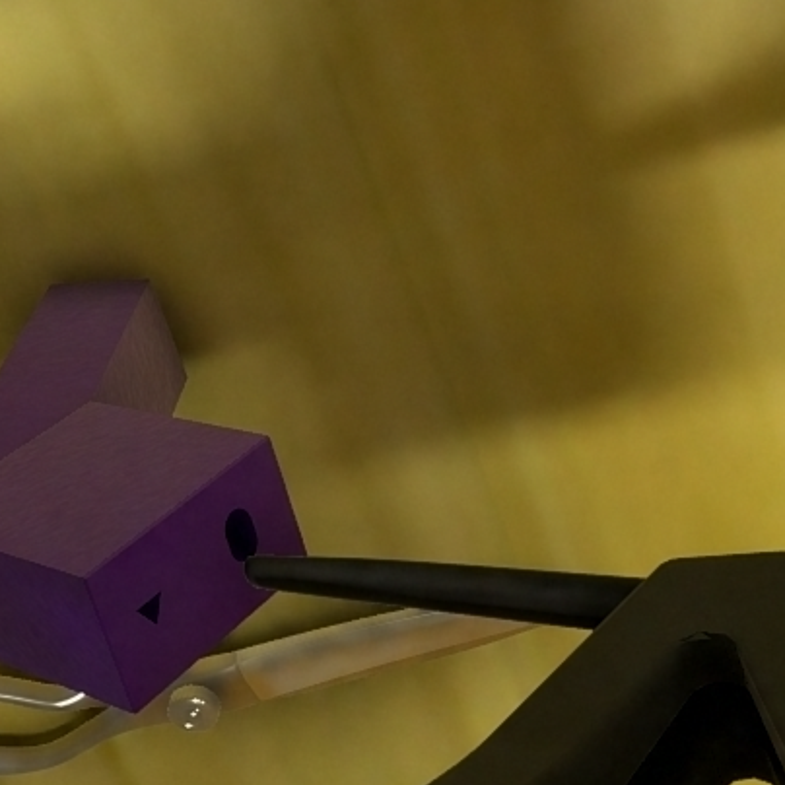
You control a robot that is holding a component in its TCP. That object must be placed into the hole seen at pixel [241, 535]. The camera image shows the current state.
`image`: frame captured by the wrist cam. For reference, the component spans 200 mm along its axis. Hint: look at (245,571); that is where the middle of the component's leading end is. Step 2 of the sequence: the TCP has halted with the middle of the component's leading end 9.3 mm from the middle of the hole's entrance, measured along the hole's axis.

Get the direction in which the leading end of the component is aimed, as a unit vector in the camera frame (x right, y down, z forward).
[-0.86, 0.05, 0.51]

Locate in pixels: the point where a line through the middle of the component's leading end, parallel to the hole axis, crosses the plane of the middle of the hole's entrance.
(194,556)

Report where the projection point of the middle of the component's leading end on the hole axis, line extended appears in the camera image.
(293,549)

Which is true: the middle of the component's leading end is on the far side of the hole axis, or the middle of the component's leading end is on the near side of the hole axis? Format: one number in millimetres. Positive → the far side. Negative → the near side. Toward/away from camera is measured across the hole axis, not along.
-6.9

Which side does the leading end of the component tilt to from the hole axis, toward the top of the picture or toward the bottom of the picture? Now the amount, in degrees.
8° down

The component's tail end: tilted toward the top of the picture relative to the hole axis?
Yes

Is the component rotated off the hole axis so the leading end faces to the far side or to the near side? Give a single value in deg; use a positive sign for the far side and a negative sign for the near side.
-8

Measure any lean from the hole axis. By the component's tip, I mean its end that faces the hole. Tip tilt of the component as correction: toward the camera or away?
As correction, the tip should be tilted 8° away from the camera.
